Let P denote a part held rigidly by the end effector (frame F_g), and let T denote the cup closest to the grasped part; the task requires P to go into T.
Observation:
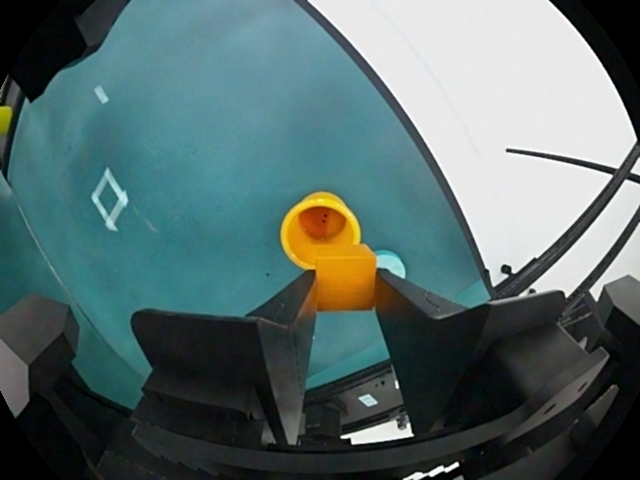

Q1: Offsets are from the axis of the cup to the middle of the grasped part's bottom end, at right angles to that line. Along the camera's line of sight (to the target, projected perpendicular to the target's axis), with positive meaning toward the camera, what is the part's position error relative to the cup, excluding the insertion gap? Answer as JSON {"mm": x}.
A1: {"mm": 7.1}

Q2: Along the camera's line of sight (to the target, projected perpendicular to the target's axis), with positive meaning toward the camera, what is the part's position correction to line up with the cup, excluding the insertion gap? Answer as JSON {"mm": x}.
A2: {"mm": -7.1}

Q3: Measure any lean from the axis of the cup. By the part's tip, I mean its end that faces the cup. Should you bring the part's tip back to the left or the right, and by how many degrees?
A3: The right, 2.9°

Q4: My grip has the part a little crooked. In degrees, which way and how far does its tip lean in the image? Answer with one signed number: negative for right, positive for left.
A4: 2.9°

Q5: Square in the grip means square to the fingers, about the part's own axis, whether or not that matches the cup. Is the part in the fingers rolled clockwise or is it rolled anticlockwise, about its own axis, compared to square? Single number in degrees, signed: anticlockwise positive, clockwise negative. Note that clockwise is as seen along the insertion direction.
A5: -1.4

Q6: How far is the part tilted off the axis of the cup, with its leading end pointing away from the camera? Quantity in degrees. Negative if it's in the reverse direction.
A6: 11.0

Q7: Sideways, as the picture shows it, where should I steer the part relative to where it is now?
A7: Further left

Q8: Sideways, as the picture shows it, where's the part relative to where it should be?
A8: Too far right
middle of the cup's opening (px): [320, 238]
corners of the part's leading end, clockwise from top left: [315, 244], [365, 244], [363, 289], [316, 290]
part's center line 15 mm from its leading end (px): [343, 277]
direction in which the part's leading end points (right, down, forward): [-0.01, -0.19, 0.98]
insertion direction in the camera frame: [0.04, -0.37, 0.93]
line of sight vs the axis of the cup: 21.8°
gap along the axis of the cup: 58.8 mm
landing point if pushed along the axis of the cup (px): [337, 229]
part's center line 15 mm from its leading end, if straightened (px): [341, 283]
